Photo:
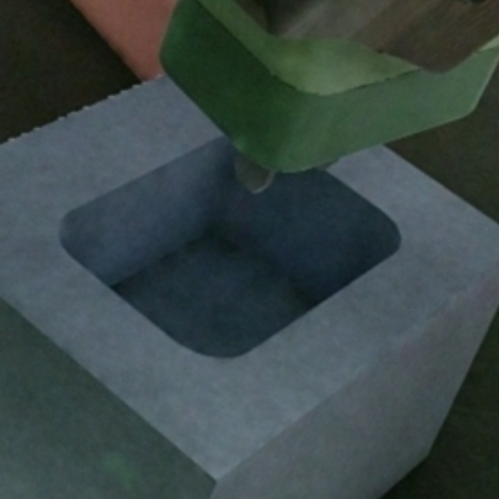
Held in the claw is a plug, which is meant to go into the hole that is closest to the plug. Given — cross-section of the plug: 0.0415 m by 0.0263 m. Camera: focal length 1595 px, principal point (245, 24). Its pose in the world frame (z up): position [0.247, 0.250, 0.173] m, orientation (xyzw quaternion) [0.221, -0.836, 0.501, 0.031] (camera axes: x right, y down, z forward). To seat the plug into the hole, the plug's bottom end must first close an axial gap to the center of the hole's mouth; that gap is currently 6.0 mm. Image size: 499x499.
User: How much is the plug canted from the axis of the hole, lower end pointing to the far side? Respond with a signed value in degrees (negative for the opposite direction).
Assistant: 3

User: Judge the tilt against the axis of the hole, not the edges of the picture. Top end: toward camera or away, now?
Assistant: toward

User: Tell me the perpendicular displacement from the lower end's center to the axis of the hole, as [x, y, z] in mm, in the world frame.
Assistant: [1.7, 8.3, 0.0]

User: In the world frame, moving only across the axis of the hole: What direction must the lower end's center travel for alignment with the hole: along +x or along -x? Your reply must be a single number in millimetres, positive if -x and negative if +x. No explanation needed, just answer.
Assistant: -1.7

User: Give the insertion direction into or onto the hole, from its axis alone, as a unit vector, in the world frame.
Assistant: [0.00, 0.00, -1.00]

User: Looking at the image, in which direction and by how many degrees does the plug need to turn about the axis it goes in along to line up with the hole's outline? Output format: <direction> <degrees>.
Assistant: counterclockwise 10

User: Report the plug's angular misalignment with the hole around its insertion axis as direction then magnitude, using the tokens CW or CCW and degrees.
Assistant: CW 10

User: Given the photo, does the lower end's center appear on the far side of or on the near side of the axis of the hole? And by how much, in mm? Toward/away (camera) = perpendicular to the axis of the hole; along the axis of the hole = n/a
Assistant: far side, 7.9 mm

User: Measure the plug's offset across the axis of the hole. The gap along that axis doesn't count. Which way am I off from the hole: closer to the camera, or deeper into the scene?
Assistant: Deeper into the scene.

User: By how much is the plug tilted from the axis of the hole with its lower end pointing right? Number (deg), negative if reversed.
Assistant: -2

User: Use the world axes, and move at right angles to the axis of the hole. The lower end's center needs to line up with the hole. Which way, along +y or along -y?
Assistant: +y

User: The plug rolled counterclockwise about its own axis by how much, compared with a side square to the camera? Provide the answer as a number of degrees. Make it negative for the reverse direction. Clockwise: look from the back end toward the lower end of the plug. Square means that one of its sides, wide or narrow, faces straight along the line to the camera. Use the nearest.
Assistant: -34

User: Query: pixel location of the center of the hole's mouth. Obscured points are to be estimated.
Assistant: (237, 232)

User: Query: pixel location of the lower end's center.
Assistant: (281, 172)

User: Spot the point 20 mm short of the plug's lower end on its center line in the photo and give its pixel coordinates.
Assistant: (330, 58)

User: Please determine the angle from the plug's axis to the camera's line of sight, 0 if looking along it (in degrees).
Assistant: 53°

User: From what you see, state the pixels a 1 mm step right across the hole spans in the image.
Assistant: 7.5

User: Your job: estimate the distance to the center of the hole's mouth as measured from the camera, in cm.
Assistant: 21.4 cm

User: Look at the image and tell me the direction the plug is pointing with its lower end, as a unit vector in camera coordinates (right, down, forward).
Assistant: [-0.30, 0.79, 0.54]

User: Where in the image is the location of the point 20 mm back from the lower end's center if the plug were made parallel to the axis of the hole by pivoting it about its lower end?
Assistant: (325, 52)

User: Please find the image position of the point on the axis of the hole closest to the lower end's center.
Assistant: (249, 197)

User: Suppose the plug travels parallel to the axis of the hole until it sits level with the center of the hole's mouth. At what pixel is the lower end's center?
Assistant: (268, 207)

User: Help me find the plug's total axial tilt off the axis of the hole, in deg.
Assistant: 4°
